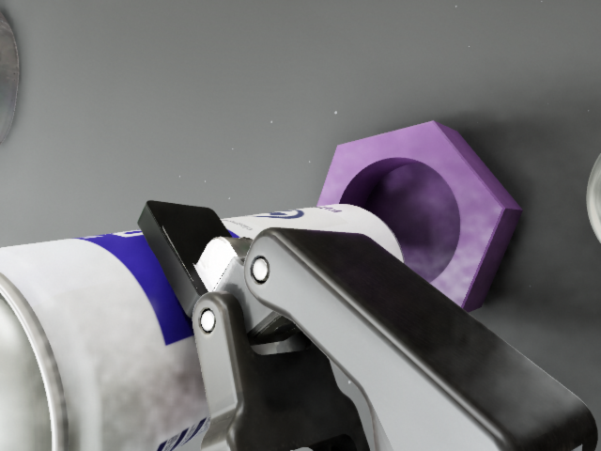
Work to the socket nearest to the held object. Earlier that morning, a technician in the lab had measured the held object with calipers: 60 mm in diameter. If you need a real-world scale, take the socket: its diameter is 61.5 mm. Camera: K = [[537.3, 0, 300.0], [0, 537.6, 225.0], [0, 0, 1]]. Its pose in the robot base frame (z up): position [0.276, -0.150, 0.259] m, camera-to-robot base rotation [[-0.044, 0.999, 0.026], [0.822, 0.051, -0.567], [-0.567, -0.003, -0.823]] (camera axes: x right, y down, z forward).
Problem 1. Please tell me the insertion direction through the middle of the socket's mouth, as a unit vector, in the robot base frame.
[0.00, 0.00, -1.00]
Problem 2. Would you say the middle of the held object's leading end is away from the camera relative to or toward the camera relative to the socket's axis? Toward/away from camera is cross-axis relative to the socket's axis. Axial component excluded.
away
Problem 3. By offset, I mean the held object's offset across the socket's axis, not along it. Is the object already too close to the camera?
No
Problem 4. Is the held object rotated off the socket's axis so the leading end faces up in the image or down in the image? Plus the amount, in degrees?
5.8° up
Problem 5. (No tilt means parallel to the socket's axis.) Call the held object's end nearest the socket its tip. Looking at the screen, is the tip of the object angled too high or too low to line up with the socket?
Too high
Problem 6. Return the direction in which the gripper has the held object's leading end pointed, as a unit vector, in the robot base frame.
[-0.10, -0.04, -0.99]
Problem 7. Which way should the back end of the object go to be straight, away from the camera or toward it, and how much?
Away from the camera, 1.6 degrees.
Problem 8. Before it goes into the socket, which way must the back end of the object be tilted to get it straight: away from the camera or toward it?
The back end must be tilted 1.6° away from the camera.
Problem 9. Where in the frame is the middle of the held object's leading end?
[347, 267]
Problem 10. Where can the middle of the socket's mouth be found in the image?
[393, 224]
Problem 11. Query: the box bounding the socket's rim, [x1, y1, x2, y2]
[336, 157, 460, 292]
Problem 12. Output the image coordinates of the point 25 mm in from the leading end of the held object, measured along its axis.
[320, 276]
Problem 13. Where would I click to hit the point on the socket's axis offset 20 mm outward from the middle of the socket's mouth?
[373, 224]
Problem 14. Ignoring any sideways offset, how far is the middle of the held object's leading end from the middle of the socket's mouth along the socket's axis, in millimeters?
6 mm
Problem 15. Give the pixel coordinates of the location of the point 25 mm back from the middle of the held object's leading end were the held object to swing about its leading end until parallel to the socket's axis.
[319, 270]
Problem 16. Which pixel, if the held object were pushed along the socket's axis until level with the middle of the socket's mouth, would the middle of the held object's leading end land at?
[354, 266]
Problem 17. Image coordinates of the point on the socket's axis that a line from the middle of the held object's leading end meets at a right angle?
[387, 224]
